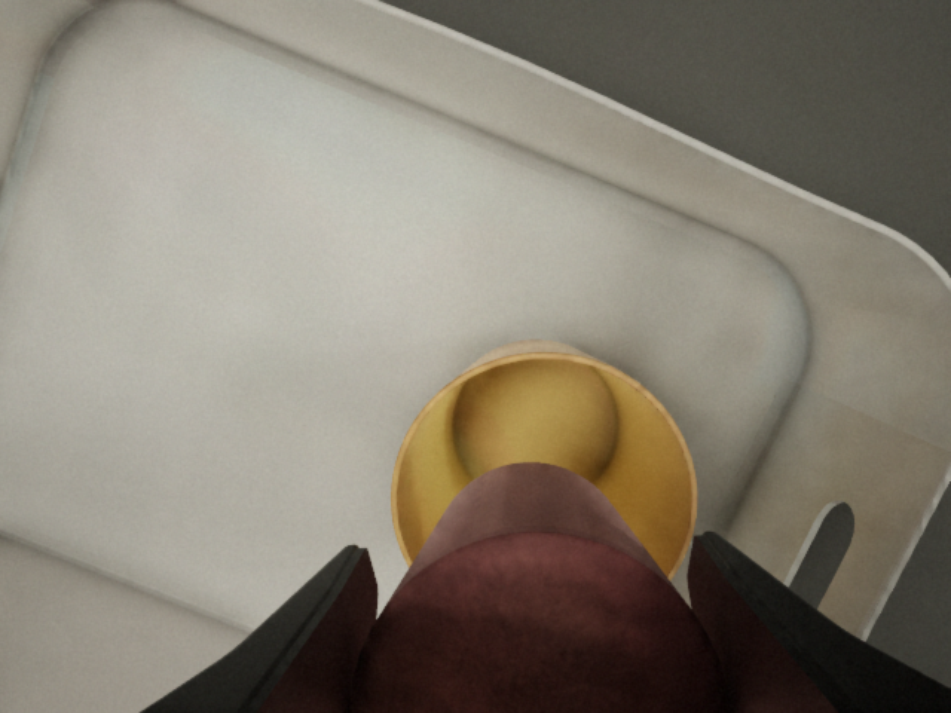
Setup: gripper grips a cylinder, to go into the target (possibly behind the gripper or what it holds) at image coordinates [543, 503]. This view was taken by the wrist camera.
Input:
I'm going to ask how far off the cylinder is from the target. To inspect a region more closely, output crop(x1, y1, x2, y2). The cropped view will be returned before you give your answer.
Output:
crop(210, 133, 790, 713)
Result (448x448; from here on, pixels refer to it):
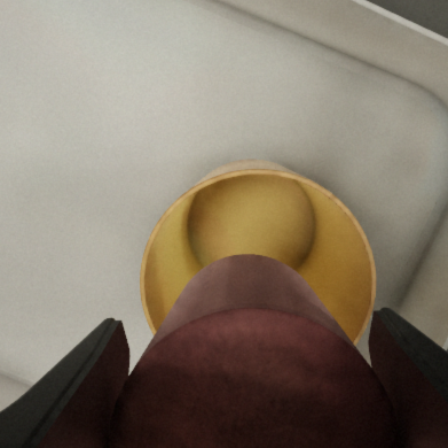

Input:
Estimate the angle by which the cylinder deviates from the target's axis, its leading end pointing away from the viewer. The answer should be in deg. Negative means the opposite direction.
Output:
+13

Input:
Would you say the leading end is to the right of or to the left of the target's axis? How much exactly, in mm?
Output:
4.1 mm left

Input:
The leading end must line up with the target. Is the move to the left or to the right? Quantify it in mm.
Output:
4.1 mm right

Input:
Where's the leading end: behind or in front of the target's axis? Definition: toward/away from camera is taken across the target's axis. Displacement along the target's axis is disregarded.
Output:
behind
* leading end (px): [247, 330]
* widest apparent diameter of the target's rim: 227 px
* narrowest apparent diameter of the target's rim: 215 px
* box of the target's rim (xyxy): [144, 175, 370, 390]
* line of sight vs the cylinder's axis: 10 degrees
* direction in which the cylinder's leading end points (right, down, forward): [0.05, 0.03, 1.00]
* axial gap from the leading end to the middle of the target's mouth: 27.4 mm
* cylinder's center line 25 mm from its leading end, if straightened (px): [249, 369]
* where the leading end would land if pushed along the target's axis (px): [245, 297]
